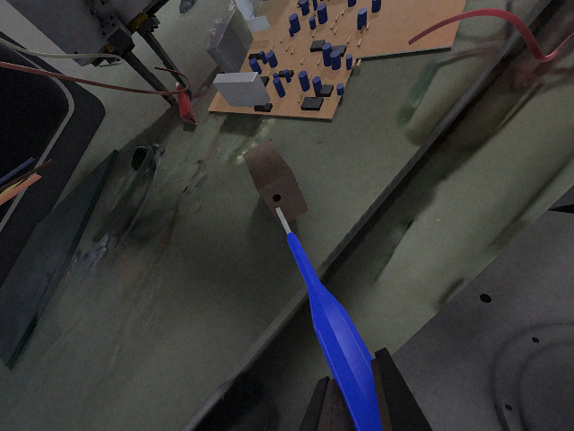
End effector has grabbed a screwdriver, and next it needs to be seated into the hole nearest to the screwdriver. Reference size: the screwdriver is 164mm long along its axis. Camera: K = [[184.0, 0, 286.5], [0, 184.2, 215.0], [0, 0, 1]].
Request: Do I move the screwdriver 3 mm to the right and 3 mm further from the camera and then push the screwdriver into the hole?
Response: Not yet. That move goes the wrong way. Shift the screwdriver 3 mm to the right and 3 mm nearer to the camera. Then push it straight in.

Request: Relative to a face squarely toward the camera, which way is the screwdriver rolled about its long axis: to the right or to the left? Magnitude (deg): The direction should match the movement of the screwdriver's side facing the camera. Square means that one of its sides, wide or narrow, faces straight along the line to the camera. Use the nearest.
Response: Hard to tell from this view: probably between 35° left and 0°. I'd look again from closer, or from another side.

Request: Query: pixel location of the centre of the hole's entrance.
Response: (276, 198)

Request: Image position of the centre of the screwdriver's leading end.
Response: (277, 207)

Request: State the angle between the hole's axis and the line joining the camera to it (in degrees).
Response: 38°

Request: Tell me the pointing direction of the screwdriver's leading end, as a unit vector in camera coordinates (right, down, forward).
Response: [-0.32, -0.62, 0.72]

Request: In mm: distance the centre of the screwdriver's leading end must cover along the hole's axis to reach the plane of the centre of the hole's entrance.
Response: 7 mm

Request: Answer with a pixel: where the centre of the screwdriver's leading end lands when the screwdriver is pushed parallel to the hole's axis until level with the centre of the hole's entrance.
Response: (274, 202)

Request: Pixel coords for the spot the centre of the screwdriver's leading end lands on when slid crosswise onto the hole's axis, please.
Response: (279, 203)

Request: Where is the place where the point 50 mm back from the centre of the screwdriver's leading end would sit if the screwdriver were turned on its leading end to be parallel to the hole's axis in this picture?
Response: (306, 267)

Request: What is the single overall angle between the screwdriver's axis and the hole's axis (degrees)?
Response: 1°
